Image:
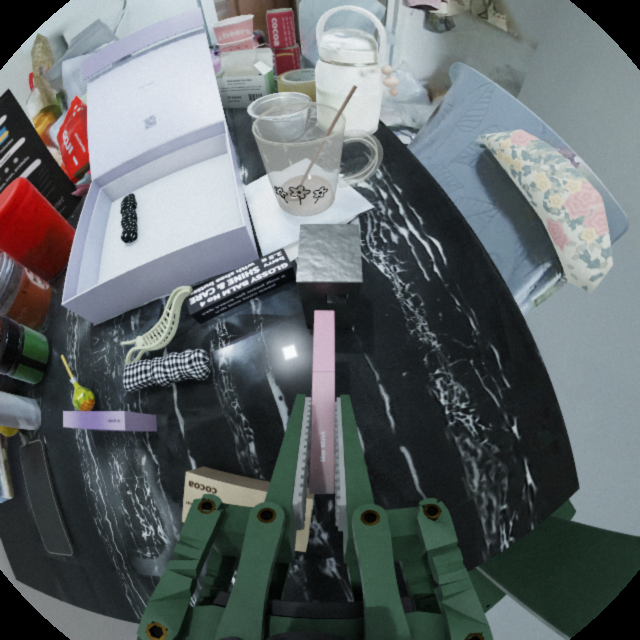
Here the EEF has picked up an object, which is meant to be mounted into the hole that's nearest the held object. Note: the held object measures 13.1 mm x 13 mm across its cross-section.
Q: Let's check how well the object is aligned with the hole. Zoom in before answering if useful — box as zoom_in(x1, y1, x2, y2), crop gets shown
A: zoom_in(270, 270, 400, 400)
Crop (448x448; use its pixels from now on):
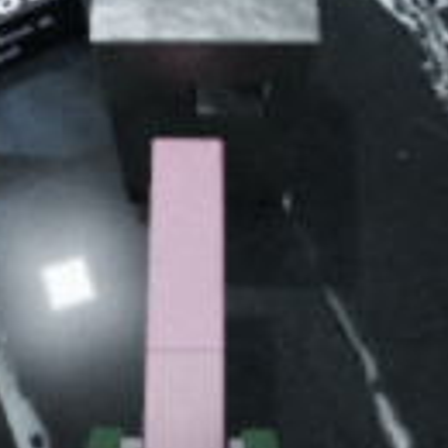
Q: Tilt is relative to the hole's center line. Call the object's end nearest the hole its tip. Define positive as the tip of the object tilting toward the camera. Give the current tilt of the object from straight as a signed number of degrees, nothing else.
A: -10
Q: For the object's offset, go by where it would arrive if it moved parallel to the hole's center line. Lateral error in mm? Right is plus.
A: -8.3 mm
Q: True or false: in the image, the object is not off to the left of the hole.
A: False
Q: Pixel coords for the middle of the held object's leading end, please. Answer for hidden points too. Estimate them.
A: (187, 156)
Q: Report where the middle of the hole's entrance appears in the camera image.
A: (229, 99)
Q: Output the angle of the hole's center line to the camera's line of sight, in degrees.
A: 65°
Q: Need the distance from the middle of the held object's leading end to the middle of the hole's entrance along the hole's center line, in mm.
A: 12.5 mm
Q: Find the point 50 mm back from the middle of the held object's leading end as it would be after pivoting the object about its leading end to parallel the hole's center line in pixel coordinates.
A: (182, 414)
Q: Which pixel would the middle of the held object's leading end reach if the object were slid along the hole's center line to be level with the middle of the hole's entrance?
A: (187, 98)
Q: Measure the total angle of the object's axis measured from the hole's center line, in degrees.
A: 10°
